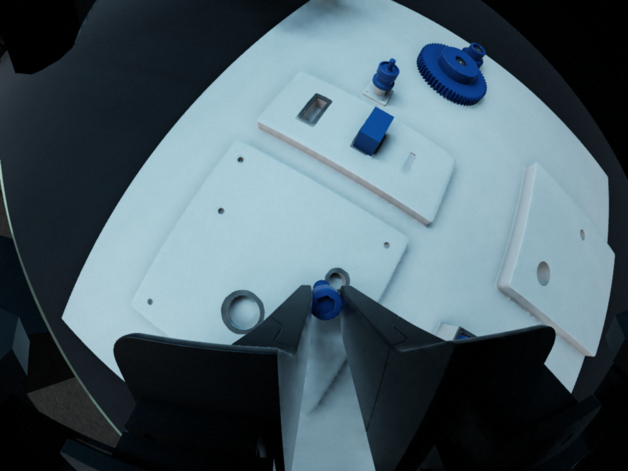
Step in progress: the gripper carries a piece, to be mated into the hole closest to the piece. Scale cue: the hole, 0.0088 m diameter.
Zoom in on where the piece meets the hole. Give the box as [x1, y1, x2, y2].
[270, 240, 370, 340]
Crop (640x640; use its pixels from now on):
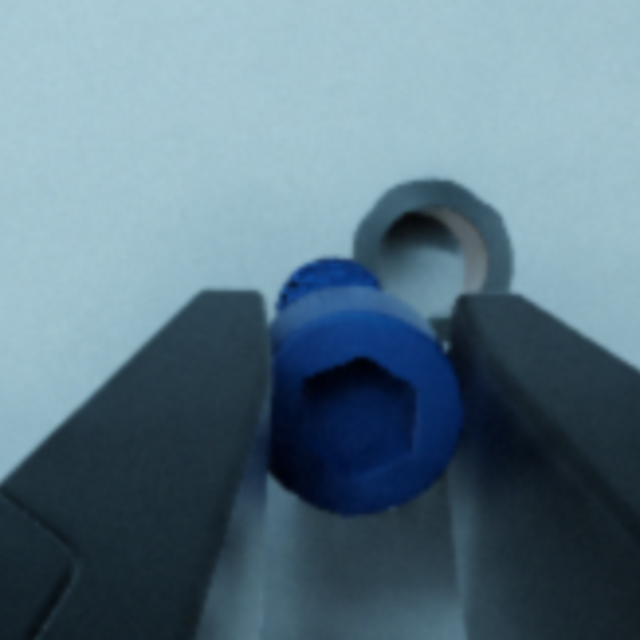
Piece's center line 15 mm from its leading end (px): [344, 356]
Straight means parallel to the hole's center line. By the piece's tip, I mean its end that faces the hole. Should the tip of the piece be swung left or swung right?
It should be swung left.
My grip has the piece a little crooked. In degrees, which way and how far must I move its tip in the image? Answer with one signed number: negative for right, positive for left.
3.1°
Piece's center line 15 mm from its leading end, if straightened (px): [357, 309]
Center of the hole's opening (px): [433, 262]
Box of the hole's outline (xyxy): [377, 206, 489, 318]
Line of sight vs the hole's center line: 10.1 degrees
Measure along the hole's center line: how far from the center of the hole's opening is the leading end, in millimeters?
Hard to tell when looking along the axis: probably 0 to 8 mm. A look from the side would settle it.
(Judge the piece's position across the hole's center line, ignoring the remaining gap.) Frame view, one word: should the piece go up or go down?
up
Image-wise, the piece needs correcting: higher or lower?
Higher
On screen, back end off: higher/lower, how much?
Lower, 12.2°
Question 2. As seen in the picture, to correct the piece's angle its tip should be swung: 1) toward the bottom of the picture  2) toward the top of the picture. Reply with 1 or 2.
1
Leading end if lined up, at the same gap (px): [439, 261]
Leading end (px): [331, 309]
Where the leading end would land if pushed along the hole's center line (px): [326, 309]
